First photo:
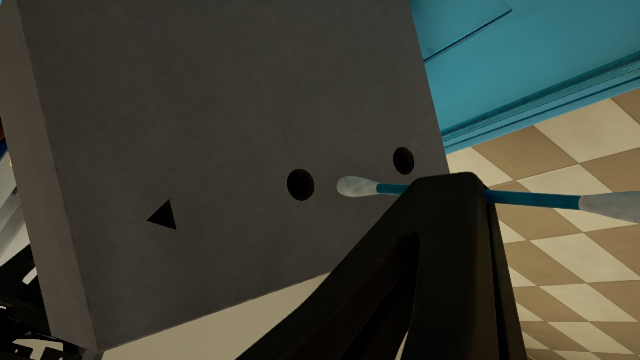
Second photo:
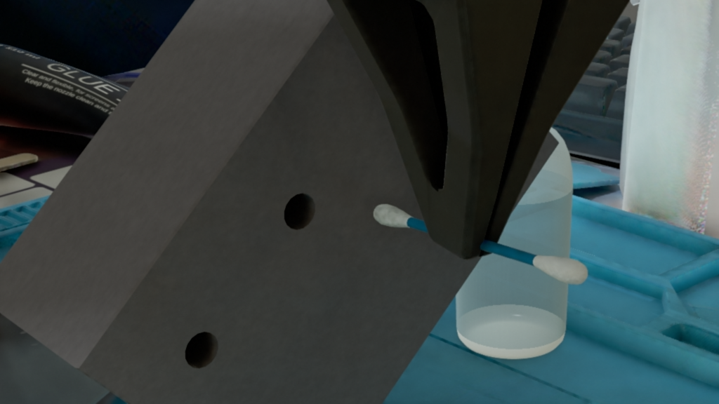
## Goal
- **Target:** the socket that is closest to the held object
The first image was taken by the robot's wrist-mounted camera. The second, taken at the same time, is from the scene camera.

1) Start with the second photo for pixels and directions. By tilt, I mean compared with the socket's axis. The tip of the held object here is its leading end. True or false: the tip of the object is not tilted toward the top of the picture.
True
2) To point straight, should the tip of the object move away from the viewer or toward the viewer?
toward
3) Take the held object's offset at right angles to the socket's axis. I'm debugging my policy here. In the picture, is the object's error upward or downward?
Upward
